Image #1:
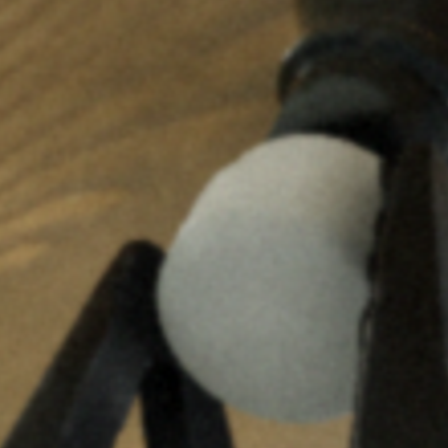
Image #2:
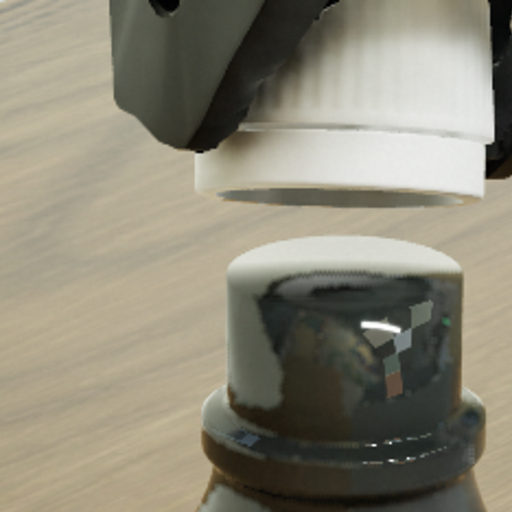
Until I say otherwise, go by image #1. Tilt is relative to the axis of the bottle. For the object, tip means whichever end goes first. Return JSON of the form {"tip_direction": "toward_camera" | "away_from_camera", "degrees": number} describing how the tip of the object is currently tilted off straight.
{"tip_direction": "away_from_camera", "degrees": 23}

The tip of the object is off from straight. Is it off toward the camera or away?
away
